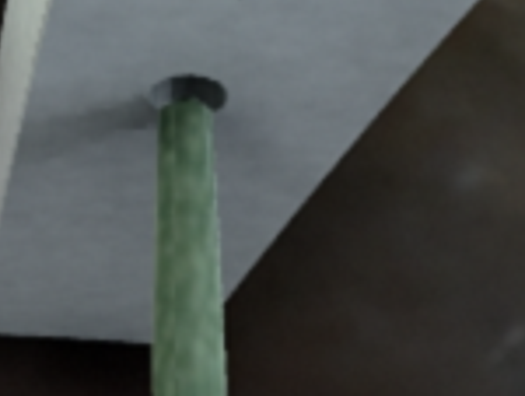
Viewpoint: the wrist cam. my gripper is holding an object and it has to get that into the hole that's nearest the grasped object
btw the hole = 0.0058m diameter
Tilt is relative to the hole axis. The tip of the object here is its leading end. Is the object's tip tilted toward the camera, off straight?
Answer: Yes.
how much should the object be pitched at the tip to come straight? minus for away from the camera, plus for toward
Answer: -9°
